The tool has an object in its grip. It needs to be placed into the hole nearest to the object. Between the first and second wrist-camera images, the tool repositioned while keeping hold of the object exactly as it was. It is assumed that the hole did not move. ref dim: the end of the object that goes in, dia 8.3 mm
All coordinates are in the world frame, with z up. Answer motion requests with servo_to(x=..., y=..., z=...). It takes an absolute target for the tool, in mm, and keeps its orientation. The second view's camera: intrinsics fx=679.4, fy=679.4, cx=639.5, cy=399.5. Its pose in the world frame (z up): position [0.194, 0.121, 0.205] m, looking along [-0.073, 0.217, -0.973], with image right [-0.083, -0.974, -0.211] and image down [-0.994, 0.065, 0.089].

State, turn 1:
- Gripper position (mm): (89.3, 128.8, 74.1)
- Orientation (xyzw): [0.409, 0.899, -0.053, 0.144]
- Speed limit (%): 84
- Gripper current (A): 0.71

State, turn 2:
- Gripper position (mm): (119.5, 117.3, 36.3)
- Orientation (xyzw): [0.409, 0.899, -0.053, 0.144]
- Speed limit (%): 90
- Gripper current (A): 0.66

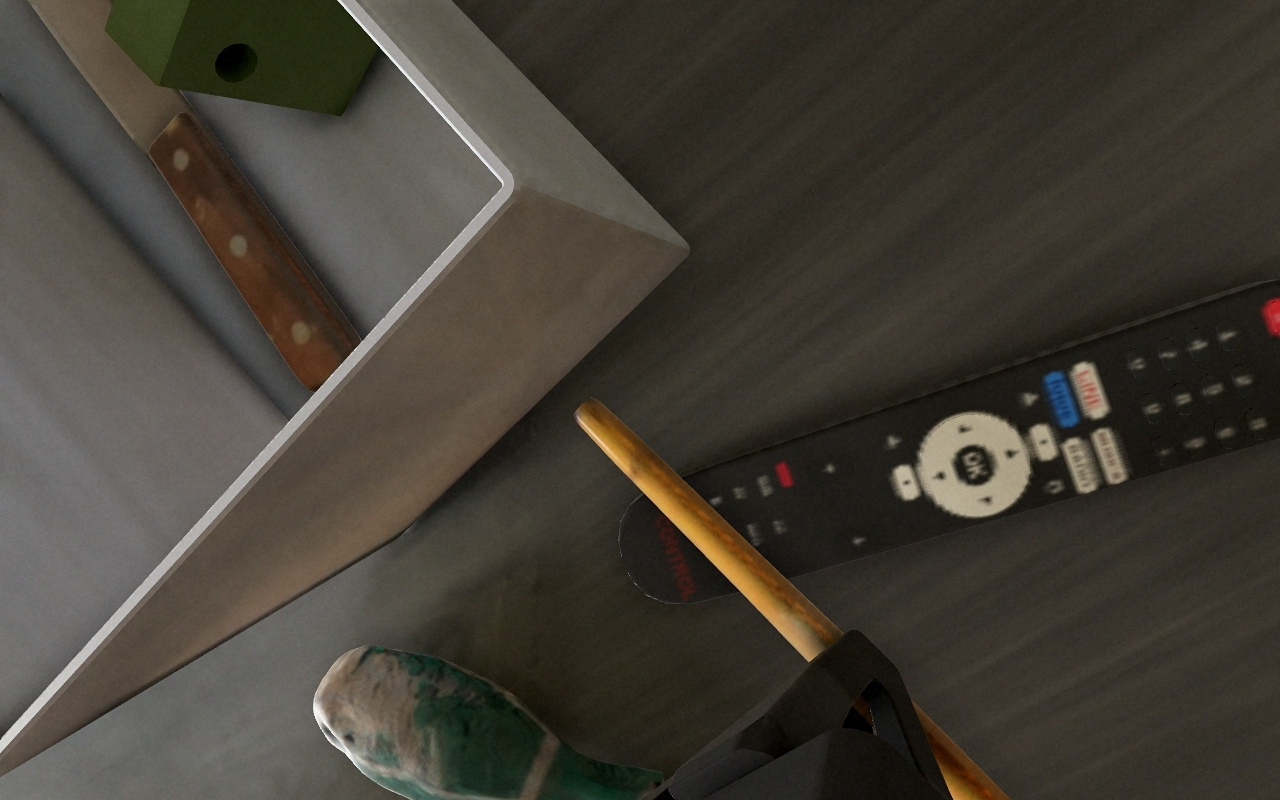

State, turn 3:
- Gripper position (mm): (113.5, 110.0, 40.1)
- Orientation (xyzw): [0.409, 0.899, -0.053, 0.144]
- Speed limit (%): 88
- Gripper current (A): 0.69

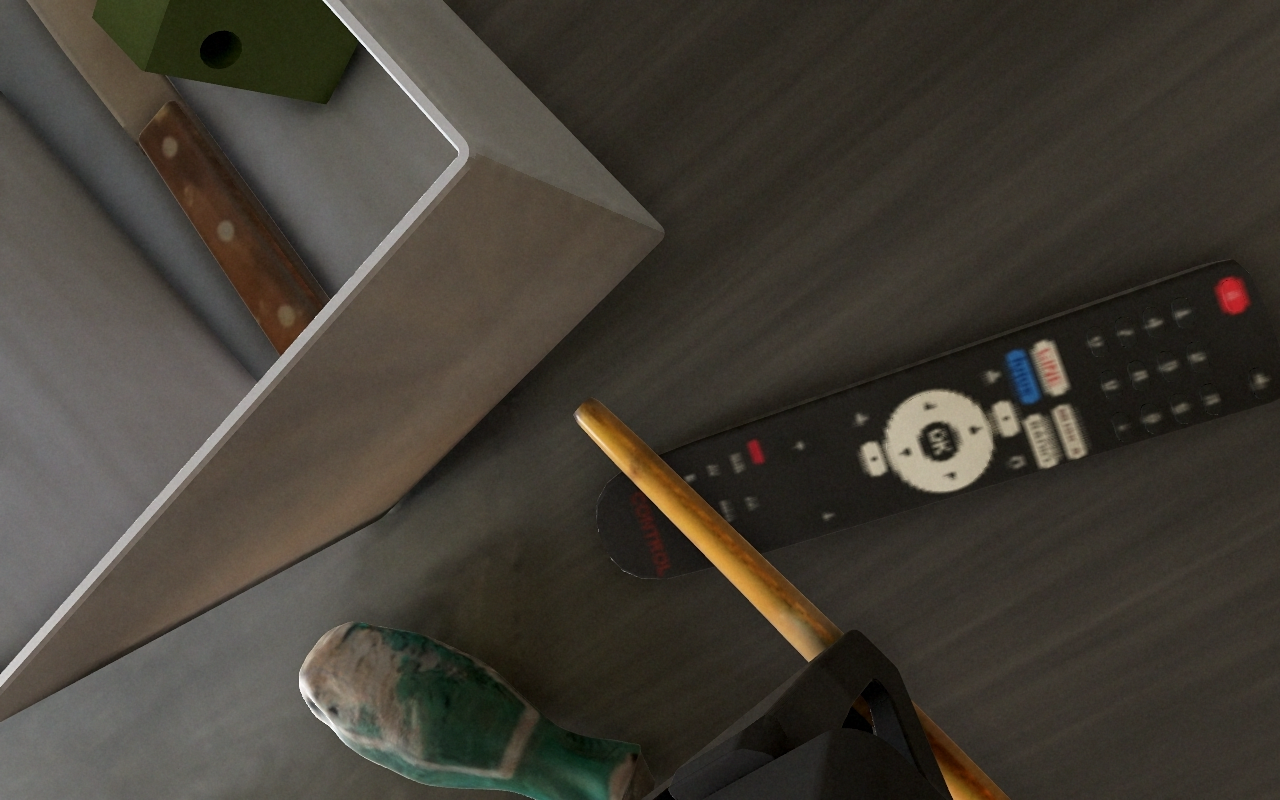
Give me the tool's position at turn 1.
(89.3, 128.8, 74.1)
